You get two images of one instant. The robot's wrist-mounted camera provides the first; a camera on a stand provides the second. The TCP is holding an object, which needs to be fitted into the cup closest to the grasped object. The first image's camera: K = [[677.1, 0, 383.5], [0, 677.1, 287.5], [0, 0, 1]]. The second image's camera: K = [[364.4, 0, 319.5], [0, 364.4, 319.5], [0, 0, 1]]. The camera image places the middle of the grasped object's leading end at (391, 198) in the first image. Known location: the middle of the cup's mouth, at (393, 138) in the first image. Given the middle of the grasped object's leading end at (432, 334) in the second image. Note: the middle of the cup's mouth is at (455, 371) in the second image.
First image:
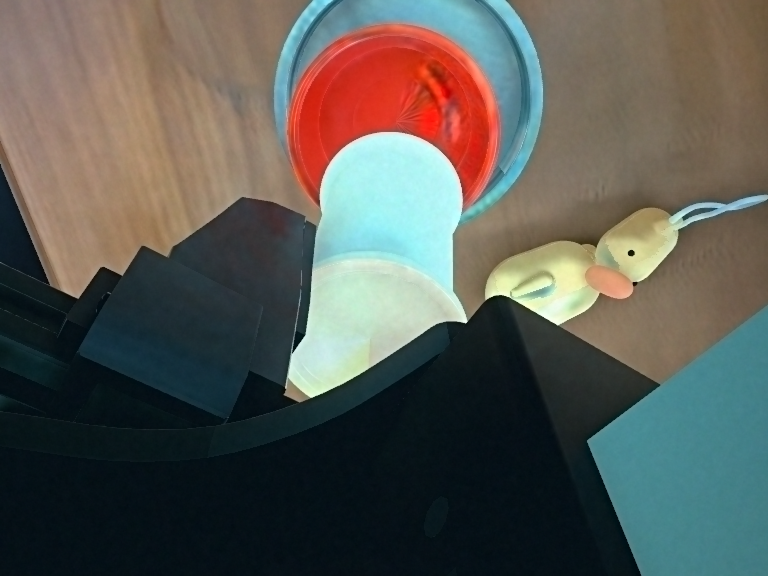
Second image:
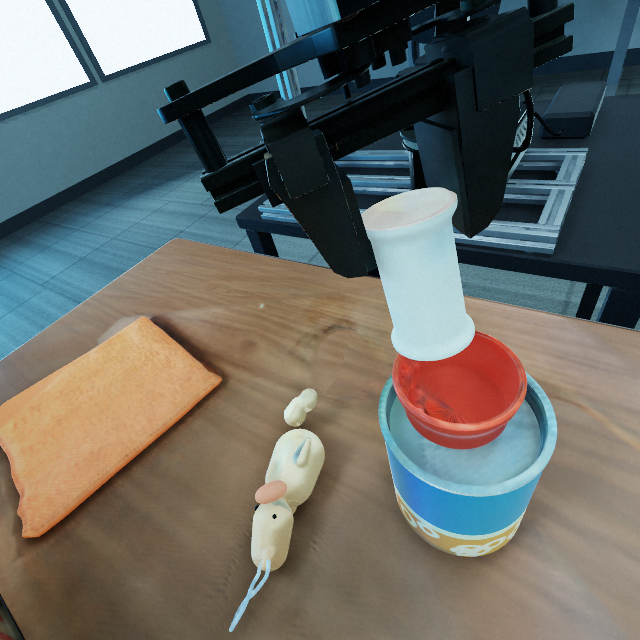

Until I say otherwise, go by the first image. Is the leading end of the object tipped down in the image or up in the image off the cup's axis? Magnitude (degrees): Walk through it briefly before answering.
Leading end at (391, 198)
30 mm back along its center line: (379, 275)
If it were straight, that would be at (386, 243)
The difference has a component of 33.3 px down in the image
At about 5.62 px/mm, that's 33.3 / 5.62 = 5.9 mm
Its tail end leans asin(5.9 / 30) = 11° that way, so its leading end points up in the image
Answer: 11° up

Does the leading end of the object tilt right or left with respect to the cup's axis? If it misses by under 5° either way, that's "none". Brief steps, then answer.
Leading end at (391, 198)
30 mm back along its center line: (379, 275)
If it were straight, that would be at (386, 243)
The difference has a component of 7.2 px left
At about 5.95 px/mm, that's 7.2 / 5.95 = 1.2 mm
Its tail end leans asin(1.2 / 30) = 2° that way, so its leading end points right
Answer: none

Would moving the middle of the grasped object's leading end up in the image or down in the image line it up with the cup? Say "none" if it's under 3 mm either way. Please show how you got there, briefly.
Leading end at (391, 198), cup at (393, 138)
Gap along the axis ≈ 14.7 mm
Pushed straight in, it lands at (392, 182)
Its miss has a component of 44.1 px down in the image
Scale that way ≈ 4.45 px/mm
Offset = 44.1 / 4.45 = 9.9 mm
Answer: Up
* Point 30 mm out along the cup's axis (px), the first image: (389, 166)
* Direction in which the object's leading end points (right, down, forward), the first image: [0.07, -0.55, 0.83]
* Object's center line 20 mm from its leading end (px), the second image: (422, 289)
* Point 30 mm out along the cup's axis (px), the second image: (458, 314)
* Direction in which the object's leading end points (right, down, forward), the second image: [0.32, 0.79, 0.51]
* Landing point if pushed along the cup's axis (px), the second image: (432, 360)

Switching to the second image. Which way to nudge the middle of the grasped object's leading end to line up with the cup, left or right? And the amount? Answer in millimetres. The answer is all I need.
8.5 mm right

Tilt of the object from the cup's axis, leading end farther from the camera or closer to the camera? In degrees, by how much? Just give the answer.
8° closer
